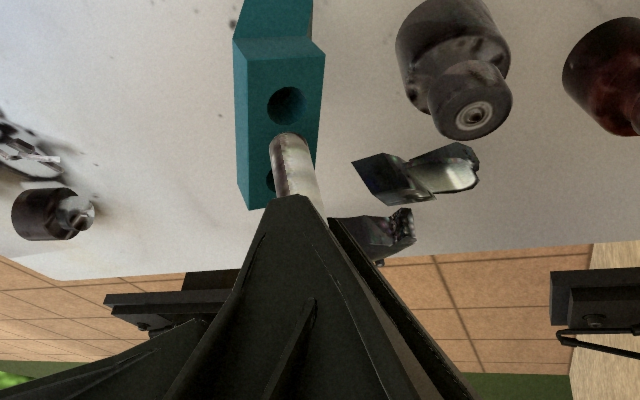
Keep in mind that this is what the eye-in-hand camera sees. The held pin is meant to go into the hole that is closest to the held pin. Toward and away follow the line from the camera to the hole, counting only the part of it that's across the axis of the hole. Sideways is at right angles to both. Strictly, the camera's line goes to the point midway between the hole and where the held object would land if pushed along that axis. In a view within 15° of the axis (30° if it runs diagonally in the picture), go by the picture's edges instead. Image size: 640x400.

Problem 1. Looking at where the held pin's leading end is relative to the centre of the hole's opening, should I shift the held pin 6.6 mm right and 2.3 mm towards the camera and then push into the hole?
Not yet. Tilt the held pin's tail end 13.5 degrees right and 3.6 degrees towards the camera, pivoting on its leading end. Then make that move, and slide it straight in.
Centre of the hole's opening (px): (287, 106)
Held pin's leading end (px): (287, 144)
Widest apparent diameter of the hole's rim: 42 px
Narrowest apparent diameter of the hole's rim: 36 px
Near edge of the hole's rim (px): (277, 90)
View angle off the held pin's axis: 42.2 degrees
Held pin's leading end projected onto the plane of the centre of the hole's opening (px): (274, 122)
